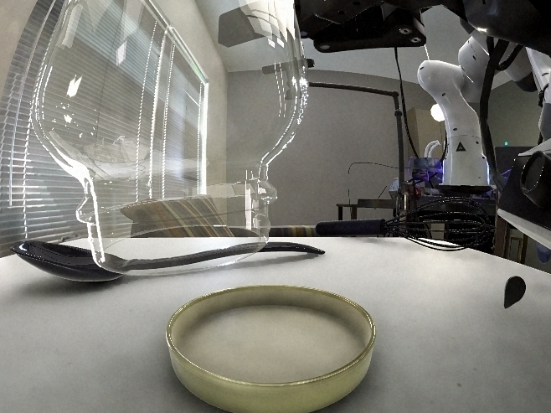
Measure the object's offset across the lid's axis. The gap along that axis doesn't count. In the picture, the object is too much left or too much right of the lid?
Too much left

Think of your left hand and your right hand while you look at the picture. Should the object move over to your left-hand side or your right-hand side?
It should move over to the right-hand side.

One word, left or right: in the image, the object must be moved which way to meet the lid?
right

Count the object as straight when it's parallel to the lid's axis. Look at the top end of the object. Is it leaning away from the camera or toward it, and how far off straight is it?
Toward the camera, 6.3 degrees

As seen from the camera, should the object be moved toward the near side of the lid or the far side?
near

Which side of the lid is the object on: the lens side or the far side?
the far side

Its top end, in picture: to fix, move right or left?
right

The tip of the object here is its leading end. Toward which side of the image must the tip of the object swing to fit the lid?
Left

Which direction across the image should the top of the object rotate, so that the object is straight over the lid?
Right
